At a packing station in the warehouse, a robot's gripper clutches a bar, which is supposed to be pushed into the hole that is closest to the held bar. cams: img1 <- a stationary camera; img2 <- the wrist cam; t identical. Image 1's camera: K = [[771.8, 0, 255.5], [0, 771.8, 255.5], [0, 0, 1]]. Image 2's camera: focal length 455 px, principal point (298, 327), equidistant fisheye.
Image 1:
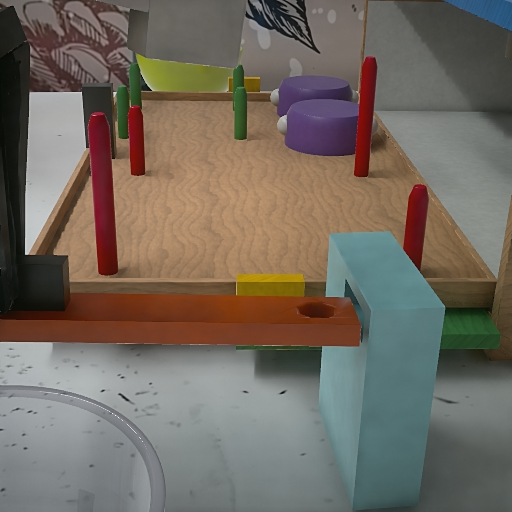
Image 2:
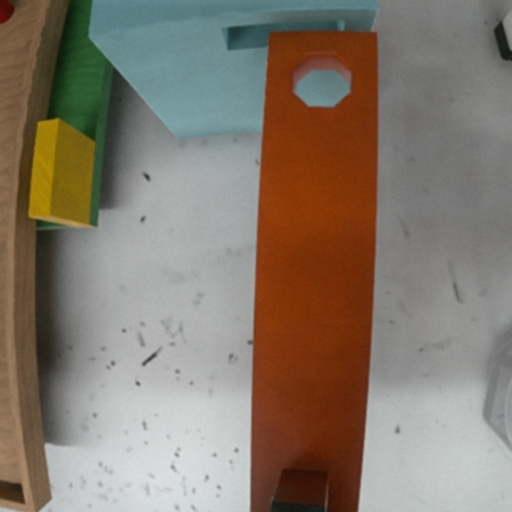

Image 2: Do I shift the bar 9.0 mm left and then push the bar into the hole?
Not yet. Tilt the bar's back end 5 degrees right, pivoting on its leading end. Roll it 6 degrees clockwise, as seen from its back end. Then make that move, and push it straight in.
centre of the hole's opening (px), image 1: (353, 309)
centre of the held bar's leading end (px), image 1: (354, 321)
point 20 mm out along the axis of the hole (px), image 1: (297, 312)
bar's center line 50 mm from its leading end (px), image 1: (206, 318)
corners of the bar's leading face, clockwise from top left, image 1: (350, 296), (361, 324), (359, 347), (348, 317)
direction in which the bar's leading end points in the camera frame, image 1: [1.00, 0.02, 0.05]
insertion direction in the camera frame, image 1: [0.99, -0.03, 0.12]
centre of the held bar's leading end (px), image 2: (323, 38)
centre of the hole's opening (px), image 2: (283, 34)
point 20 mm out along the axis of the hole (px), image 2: (288, 111)
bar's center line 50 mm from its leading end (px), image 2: (316, 251)
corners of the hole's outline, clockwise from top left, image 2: (220, 27), (345, 20), (340, 44), (227, 50)
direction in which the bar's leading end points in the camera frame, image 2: [0.04, -0.99, -0.09]
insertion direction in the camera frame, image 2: [-0.06, -0.99, -0.11]
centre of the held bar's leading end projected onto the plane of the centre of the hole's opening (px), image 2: (323, 32)
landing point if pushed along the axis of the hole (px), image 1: (360, 320)

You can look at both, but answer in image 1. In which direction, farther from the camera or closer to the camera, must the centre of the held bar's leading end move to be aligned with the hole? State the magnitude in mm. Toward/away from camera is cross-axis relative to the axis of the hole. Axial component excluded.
farther, 8.1 mm

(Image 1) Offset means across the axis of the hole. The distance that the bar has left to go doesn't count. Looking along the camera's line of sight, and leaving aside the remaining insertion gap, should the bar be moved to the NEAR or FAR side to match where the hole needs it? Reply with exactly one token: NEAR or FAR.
FAR
